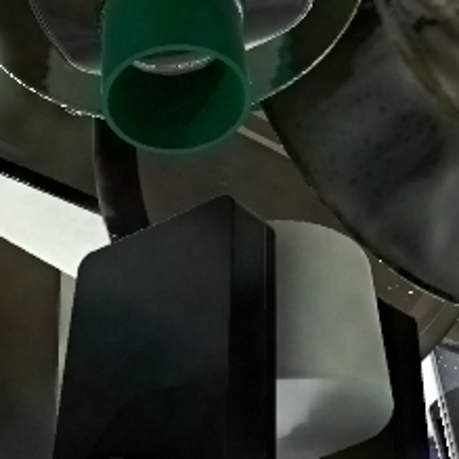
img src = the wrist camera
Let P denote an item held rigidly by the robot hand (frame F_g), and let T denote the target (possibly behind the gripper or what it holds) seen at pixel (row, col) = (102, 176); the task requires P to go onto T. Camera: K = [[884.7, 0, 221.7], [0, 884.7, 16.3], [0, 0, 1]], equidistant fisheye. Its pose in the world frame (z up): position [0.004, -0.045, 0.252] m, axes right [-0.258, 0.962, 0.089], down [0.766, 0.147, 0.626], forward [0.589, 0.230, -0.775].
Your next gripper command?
Tilt the item's tail end 3° right, pivoting on its leading end. Shift the item 0.008 m left and 0.002 m closer to the camera. Then guide it straight on.
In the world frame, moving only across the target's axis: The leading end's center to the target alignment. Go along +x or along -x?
+x
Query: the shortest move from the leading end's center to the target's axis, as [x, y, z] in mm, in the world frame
[1.3, -8.4, 0.0]
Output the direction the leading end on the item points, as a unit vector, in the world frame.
[-0.01, 0.04, -1.00]
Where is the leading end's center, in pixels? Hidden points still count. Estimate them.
(266, 282)
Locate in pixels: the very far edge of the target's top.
(184, 153)
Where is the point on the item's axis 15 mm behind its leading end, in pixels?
(277, 401)
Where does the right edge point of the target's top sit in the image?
(252, 94)
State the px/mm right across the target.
7.5
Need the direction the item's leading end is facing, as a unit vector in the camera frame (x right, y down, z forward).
[-0.04, -0.63, 0.78]
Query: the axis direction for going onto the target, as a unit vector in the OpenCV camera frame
[-0.09, -0.63, 0.77]
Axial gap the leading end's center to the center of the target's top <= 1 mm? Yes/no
no
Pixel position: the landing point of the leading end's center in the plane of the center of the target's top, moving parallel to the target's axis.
(239, 103)
